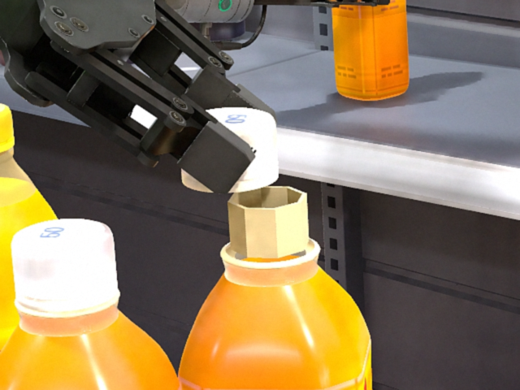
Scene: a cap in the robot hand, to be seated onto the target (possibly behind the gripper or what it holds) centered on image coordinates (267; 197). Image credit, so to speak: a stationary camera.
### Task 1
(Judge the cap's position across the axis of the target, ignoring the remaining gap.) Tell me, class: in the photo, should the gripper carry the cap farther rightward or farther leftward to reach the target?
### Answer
It should carry it farther rightward.
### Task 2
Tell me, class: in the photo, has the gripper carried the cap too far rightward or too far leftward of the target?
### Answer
It has carried it too far leftward.
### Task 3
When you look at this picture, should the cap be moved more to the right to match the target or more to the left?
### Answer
right
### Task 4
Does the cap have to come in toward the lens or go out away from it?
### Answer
in
